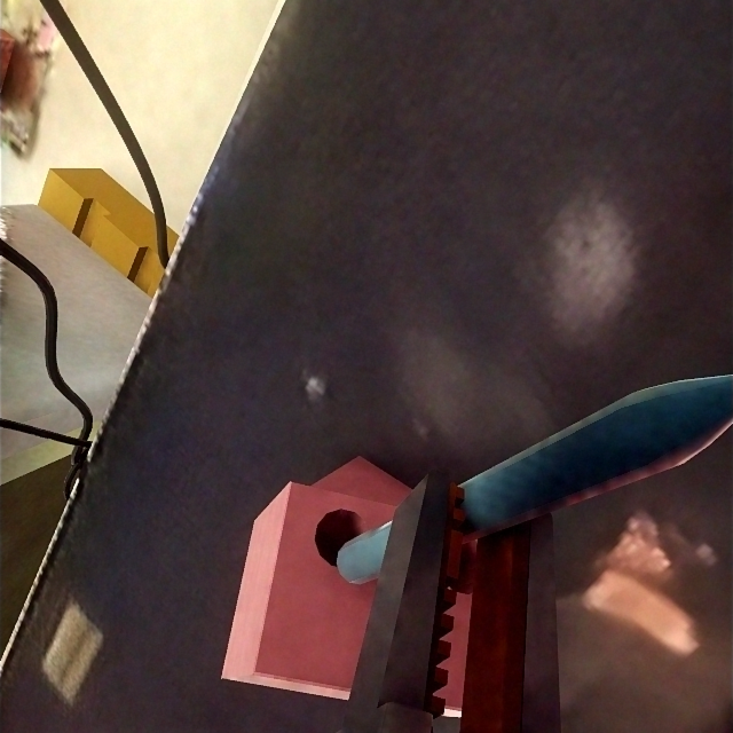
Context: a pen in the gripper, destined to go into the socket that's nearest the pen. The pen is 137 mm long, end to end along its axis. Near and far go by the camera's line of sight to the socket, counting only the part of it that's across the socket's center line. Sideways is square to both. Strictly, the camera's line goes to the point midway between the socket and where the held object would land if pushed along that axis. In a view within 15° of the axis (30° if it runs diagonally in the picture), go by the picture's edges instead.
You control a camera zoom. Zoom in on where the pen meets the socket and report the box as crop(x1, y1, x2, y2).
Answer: crop(260, 470, 440, 650)
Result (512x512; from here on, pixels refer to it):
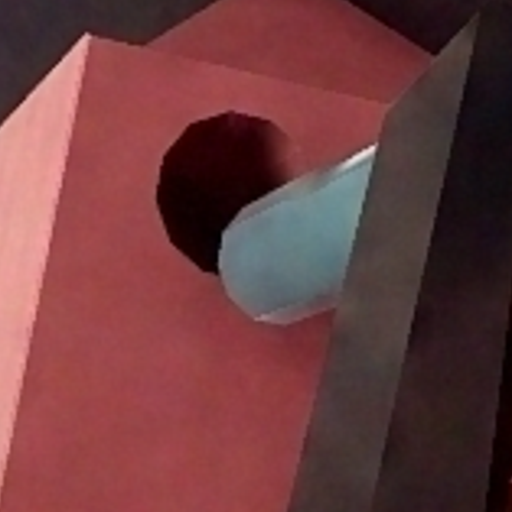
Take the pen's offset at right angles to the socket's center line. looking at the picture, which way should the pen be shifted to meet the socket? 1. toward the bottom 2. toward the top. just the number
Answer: 2
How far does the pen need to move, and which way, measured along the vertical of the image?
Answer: 6.9 mm toward the top
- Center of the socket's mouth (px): x=237, y=194
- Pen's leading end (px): x=273, y=262
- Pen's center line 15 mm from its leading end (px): x=326, y=239
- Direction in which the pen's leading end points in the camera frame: [-0.31, 0.35, 0.88]
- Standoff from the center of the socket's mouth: 6.8 mm
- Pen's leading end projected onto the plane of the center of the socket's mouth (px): x=252, y=273
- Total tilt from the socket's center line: 1 degree
